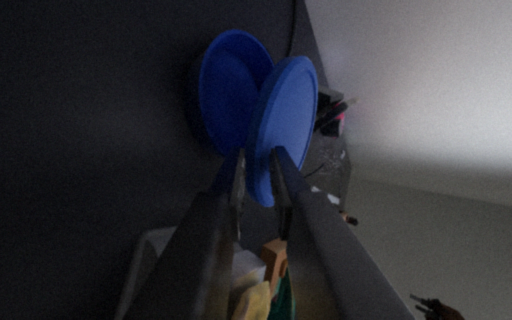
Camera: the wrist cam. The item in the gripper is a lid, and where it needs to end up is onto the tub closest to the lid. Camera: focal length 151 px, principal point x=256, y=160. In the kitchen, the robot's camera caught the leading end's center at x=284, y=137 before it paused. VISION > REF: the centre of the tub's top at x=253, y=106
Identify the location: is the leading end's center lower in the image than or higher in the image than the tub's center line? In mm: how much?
Lower, 21.8 mm
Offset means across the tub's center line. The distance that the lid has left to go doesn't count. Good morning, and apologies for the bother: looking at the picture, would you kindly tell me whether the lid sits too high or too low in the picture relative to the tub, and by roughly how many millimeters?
Too low, by 21.8 mm
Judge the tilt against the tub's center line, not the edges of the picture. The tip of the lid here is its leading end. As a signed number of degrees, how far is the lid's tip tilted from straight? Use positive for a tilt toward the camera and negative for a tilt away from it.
+5°
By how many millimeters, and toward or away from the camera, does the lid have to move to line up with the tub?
4.7 mm toward the camera.
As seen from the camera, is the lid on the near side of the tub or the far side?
far
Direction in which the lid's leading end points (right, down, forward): [-0.83, -0.27, 0.48]
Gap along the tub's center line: 24.8 mm
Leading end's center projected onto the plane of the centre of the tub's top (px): x=256, y=135
